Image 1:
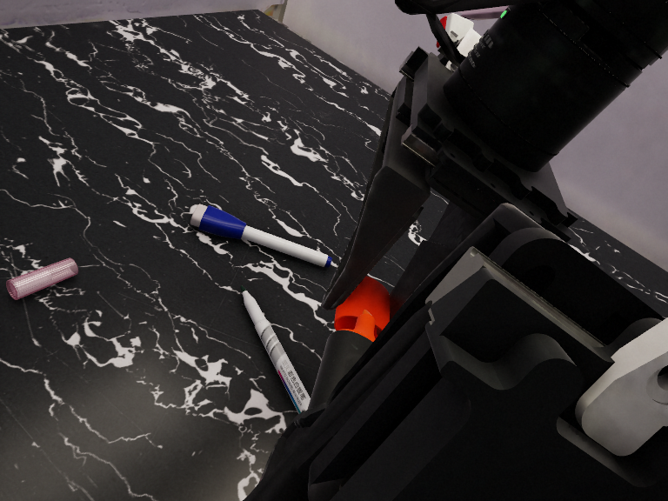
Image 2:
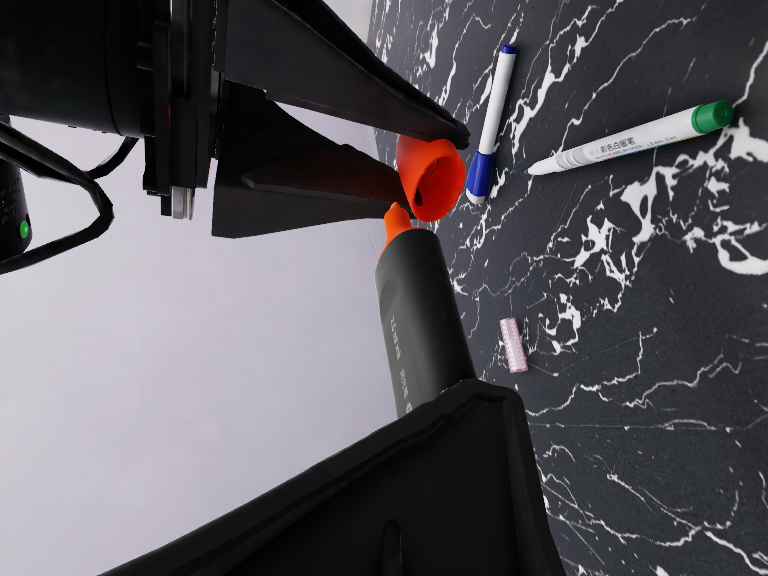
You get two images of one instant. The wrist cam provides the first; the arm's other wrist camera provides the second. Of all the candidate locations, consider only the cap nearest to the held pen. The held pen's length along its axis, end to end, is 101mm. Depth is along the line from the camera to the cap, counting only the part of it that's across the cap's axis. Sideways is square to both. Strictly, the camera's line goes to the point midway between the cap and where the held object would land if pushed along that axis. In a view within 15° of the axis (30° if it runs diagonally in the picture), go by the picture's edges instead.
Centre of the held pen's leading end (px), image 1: (368, 311)
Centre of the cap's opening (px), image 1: (361, 333)
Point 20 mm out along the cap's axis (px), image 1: (356, 365)
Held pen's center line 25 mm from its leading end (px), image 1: (359, 349)
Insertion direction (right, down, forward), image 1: [0.13, -0.57, 0.81]
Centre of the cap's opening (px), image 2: (438, 190)
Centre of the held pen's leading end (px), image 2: (393, 204)
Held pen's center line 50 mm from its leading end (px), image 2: (420, 329)
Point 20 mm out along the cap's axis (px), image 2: (456, 226)
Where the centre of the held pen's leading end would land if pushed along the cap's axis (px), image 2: (391, 199)
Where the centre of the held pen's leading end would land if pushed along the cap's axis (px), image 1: (368, 307)

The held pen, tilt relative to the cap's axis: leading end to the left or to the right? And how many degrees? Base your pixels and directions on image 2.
Right, 5 degrees

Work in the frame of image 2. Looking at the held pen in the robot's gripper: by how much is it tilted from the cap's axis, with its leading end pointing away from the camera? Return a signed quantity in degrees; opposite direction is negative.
-2

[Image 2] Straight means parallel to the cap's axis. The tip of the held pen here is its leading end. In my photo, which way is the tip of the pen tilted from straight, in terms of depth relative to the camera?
Toward the camera

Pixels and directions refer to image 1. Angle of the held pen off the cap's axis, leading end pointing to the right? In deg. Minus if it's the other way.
3

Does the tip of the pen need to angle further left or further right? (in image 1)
Further left

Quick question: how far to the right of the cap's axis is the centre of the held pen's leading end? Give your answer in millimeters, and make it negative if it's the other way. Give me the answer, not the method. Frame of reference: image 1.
2

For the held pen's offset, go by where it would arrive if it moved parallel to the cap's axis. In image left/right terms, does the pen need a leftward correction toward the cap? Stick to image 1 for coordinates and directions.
Yes
